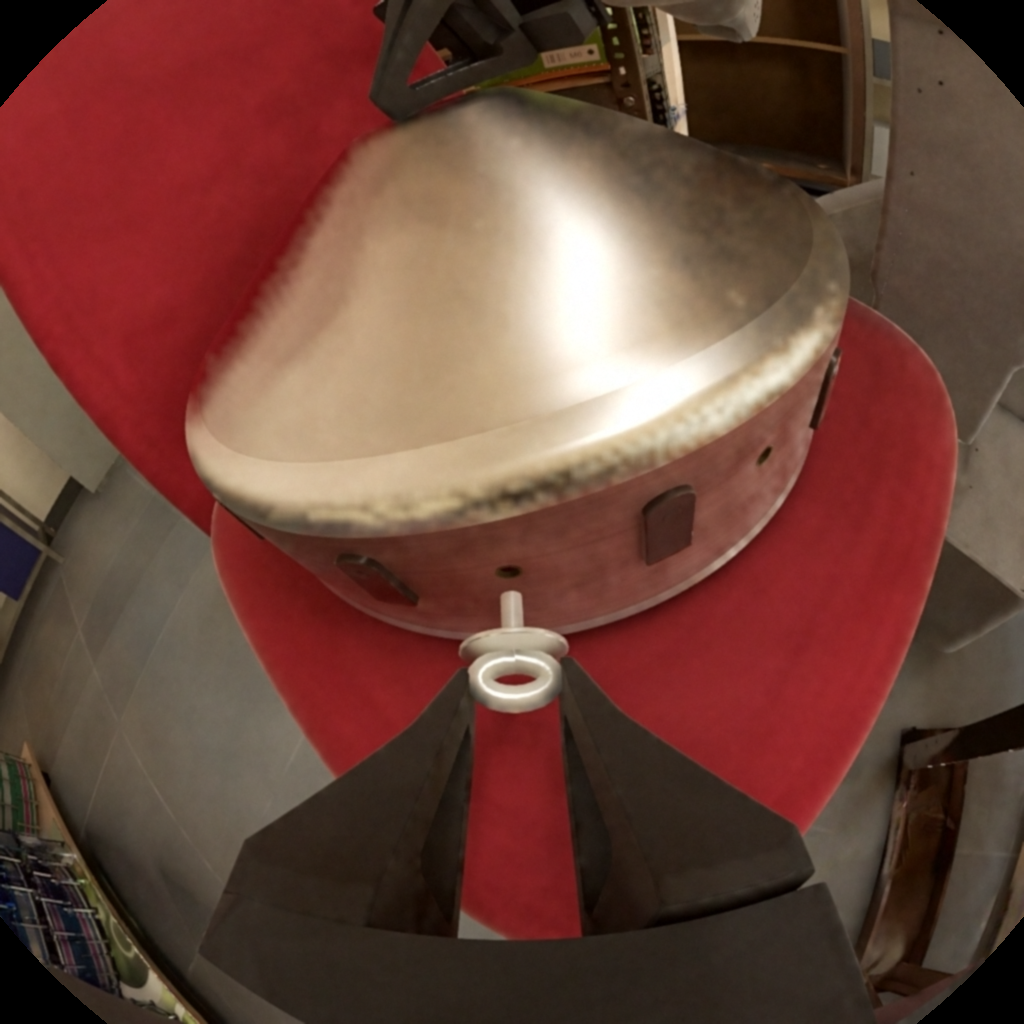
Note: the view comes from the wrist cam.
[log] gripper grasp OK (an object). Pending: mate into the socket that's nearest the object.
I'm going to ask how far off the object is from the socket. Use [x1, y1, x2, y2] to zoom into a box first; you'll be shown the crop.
[410, 530, 630, 750]
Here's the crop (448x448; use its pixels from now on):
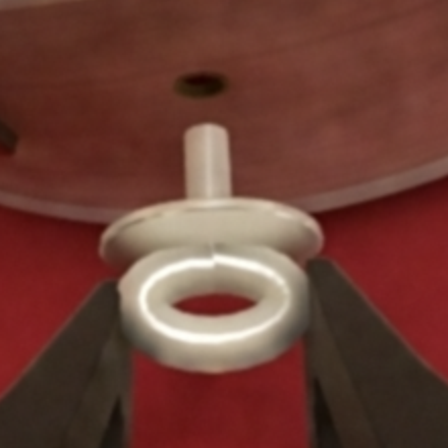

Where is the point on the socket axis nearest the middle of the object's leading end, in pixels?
(204, 143)

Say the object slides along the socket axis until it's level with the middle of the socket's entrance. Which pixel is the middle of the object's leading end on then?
(202, 77)

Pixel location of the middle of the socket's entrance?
(201, 87)

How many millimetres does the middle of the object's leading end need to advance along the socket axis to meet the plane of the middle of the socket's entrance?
8.4 mm

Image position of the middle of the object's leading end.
(205, 134)

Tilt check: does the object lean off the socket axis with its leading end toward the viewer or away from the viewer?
Away

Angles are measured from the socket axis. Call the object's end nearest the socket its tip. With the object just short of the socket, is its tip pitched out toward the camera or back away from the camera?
Back away from the camera

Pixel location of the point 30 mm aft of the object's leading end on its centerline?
(216, 357)

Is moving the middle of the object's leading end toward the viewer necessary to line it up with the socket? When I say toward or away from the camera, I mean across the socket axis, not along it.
No

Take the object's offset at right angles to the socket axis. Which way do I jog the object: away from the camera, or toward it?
away

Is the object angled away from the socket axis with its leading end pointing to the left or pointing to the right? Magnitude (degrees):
Right, 1°

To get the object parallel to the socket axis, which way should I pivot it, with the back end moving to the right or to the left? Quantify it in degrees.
Right, 1°

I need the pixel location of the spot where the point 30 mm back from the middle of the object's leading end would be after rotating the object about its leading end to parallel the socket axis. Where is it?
(220, 362)
